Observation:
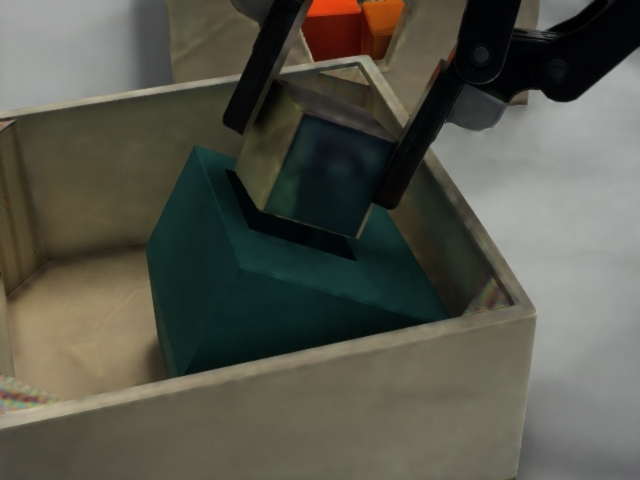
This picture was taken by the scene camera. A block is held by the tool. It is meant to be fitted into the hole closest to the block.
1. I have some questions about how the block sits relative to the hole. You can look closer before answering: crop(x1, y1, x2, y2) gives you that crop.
crop(150, 70, 390, 310)
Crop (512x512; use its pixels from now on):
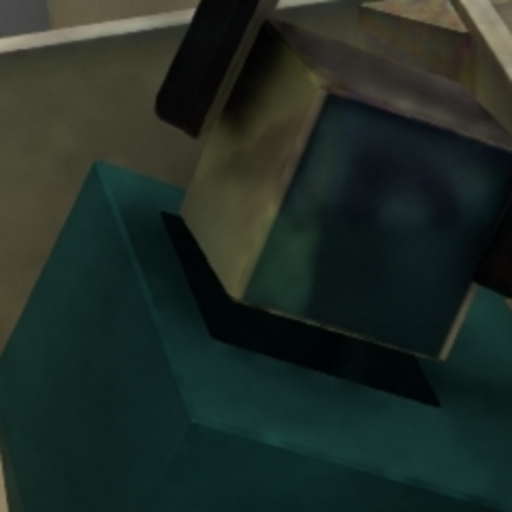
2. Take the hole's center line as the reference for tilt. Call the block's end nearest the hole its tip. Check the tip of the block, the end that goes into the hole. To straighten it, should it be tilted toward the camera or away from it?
Away from it
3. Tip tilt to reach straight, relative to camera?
6° away from the camera.
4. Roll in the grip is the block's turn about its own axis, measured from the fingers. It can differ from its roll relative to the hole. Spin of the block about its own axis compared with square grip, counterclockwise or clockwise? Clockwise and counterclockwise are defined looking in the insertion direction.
Counterclockwise
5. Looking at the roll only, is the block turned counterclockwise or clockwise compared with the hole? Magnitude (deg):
2 deg clockwise
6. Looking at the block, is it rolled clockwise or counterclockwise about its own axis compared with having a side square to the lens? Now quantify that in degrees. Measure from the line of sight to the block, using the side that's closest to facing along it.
23 deg counterclockwise
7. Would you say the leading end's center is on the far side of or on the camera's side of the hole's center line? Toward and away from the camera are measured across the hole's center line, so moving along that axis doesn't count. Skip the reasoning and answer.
Camera's side
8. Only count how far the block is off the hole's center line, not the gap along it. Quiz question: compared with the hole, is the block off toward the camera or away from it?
Toward it
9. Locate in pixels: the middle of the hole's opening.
(298, 307)
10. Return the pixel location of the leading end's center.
(307, 287)
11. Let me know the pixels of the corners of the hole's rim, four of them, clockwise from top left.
(158, 209), (374, 280), (443, 409), (211, 339)
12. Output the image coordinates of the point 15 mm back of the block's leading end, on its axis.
(354, 177)
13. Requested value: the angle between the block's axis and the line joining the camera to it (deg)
75
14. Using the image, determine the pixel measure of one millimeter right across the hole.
8.0
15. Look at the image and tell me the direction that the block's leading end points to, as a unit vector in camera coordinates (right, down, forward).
[-0.39, 0.88, 0.29]
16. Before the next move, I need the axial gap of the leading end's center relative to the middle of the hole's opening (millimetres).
4.2
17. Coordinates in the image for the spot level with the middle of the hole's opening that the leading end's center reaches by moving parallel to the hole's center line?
(293, 315)
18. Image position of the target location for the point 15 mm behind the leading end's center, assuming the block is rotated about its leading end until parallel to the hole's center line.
(362, 185)
